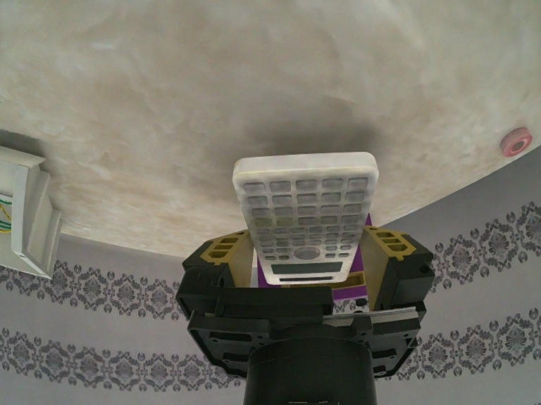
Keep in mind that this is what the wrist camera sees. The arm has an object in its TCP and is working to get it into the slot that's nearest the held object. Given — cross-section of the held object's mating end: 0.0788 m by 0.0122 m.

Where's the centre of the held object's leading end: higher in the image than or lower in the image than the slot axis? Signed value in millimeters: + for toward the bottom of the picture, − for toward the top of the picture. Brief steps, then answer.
Leading end at (306, 278), slot at (326, 283)
Gap along the axis ≈ 12.4 mm
Pushed straight in, it lands at (306, 280)
Its miss has a component of 3.8 px toward the top of the picture
Scale that way ≈ 0.93 px/mm
Offset = 3.8 / 0.93 = 4.1 mm
So: -4.1
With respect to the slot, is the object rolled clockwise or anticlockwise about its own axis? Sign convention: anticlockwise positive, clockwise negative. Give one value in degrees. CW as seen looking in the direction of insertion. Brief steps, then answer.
Across its leading end, its midline runs from (270, 279) to (342, 276)
Matched to the slot, that would run from (270, 281) to (342, 274)
So it's rolled about 4° clockwise
So: -4
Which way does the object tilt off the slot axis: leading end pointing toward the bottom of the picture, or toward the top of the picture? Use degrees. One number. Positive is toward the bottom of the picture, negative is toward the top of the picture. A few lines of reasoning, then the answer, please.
Leading end at (306, 278)
50 mm back along its center line: (306, 258)
If it were straight, that would be at (306, 268)
The difference has a component of 10.7 px toward the top of the picture
At about 1.16 px/mm, that's 10.7 / 1.16 = 9.2 mm
Its back end leans asin(9.2 / 50) = 11° that way, so its leading end points toward the bottom of the picture
So: 11
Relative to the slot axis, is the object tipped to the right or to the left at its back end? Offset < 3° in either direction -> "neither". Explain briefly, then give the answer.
Leading end at (306, 278)
50 mm back along its center line: (306, 258)
If it were straight, that would be at (306, 268)
The difference has a component of 0.8 px to the right
At about 1.2 px/mm, that's 0.8 / 1.2 = 0.7 mm
Its back end leans asin(0.7 / 50) = 1° that way, so its leading end points to the left
So: neither
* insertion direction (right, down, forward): [0.14, 0.44, 0.89]
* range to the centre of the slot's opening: 27.9 cm
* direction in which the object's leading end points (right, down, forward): [0.12, 0.60, 0.79]
